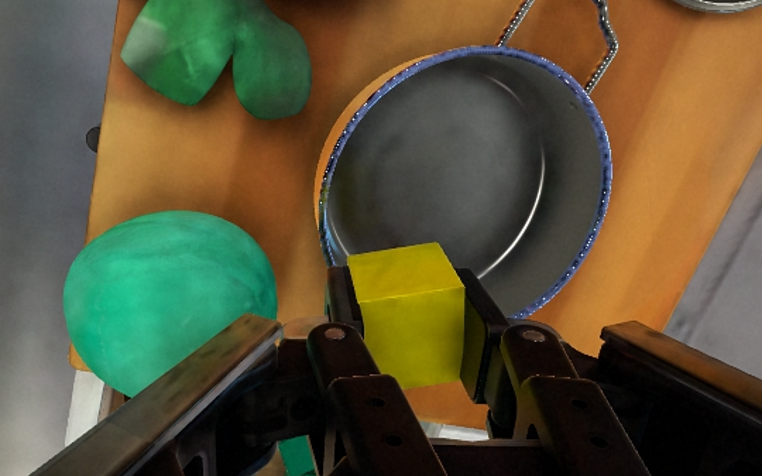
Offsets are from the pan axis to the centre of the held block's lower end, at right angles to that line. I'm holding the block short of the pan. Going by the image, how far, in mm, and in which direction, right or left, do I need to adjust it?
29.0 mm, right
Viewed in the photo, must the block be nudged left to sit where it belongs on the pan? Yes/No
No
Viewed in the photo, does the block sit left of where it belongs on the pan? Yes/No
Yes
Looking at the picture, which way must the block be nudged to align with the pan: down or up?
Up
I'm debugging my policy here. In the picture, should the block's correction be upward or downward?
Upward
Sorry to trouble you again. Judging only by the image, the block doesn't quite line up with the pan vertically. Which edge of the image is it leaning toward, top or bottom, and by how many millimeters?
Bottom, 19.6 mm
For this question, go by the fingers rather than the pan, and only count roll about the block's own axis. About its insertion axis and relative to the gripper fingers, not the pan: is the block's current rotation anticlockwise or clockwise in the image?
anticlockwise
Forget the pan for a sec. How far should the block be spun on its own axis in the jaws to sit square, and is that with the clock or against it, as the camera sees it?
8 degrees with the clock
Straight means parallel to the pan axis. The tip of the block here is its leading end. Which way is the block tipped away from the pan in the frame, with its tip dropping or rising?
rising
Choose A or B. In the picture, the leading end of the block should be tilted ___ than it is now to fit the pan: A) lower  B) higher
A
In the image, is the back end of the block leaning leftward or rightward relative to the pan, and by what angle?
Leftward, 4°
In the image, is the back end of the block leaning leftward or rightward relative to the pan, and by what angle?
Leftward, 4°
